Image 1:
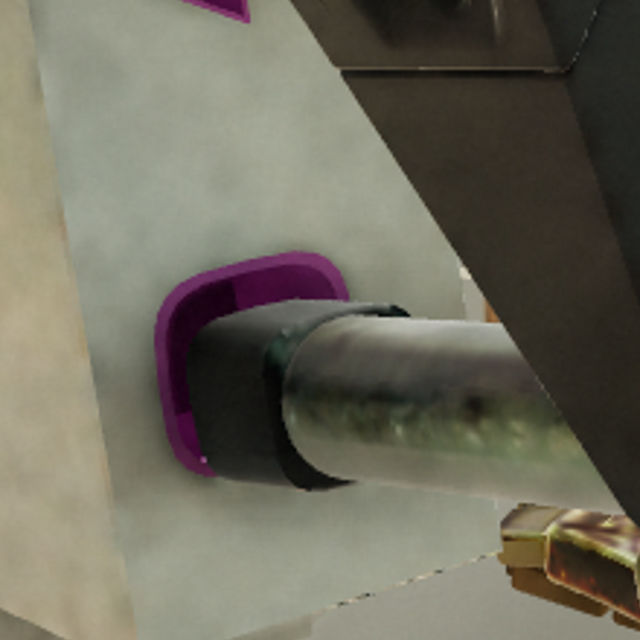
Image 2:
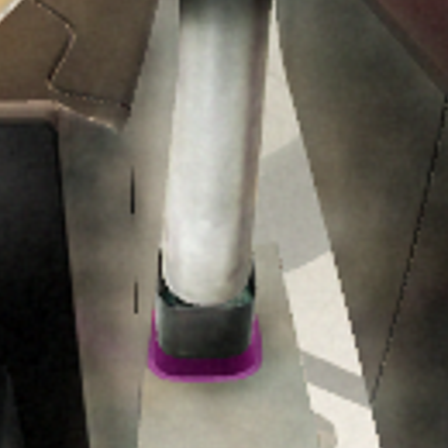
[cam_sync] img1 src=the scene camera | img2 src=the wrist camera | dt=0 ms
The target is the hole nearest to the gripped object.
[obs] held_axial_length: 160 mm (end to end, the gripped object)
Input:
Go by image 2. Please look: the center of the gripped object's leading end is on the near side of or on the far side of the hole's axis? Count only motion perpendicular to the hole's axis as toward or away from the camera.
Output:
far side

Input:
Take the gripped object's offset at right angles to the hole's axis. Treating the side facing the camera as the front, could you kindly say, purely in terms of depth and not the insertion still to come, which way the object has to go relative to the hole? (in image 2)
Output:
Toward the front

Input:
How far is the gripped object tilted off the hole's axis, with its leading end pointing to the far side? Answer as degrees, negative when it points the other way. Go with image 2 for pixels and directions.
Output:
6.2

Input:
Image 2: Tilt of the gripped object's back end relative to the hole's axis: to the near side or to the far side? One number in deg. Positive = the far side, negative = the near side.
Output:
-6.2

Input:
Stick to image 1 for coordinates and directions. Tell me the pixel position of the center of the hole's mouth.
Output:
(258, 363)

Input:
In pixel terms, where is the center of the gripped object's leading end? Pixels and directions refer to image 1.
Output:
(265, 389)

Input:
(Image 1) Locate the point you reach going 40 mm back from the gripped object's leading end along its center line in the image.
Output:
(527, 413)

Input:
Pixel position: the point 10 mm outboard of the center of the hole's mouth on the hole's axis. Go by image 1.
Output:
(319, 382)

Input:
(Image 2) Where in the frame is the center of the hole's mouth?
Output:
(203, 340)

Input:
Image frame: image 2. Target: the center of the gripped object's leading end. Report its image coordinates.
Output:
(203, 327)

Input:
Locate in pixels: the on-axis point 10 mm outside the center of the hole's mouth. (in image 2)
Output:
(205, 297)

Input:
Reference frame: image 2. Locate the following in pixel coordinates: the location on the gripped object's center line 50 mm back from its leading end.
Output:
(213, 89)

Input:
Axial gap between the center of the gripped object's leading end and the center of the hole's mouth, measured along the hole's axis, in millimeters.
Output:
0.9 mm

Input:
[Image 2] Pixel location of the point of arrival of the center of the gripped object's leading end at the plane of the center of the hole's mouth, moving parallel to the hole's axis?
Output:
(203, 330)

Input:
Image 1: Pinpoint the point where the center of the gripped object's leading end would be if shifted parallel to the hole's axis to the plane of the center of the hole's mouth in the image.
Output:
(260, 387)
